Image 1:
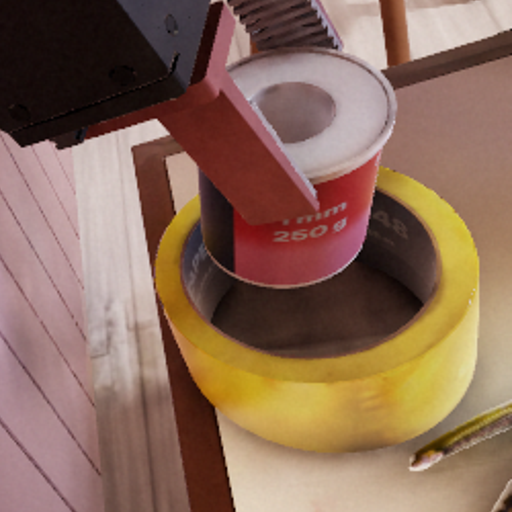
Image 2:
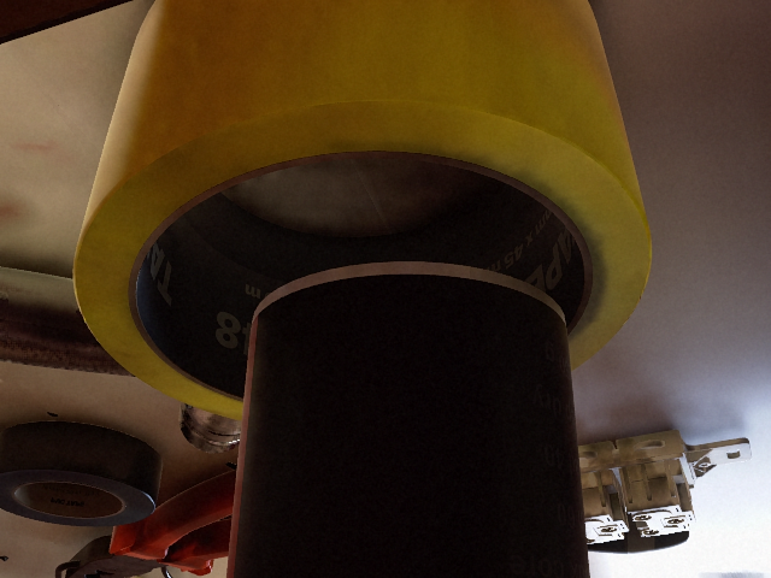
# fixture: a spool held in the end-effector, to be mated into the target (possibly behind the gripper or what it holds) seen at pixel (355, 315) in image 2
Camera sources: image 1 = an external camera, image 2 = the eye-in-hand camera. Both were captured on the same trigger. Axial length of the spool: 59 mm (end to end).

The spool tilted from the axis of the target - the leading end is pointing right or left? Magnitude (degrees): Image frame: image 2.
1 degree right

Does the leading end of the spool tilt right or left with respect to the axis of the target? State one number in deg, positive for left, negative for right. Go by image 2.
-1

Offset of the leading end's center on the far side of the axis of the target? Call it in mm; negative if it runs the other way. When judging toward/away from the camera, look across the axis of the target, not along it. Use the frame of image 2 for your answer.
-6

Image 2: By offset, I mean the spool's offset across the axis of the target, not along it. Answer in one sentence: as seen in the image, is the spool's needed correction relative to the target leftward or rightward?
Its needed correction is leftward.

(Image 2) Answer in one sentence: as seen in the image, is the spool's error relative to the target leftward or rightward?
Its error is rightward.

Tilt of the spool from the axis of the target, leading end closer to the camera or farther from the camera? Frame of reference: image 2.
Closer
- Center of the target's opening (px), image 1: [298, 260]
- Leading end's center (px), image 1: [280, 227]
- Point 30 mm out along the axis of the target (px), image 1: [286, 206]
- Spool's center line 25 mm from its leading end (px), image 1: [283, 182]
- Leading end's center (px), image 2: [408, 333]
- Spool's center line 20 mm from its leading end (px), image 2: [407, 452]
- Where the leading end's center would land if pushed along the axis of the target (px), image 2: [407, 296]
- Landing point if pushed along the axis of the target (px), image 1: [283, 240]

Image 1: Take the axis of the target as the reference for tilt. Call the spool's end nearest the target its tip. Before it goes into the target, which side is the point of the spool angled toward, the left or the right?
It's angled toward the left.

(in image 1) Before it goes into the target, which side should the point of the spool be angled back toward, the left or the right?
It should be angled back toward the right.
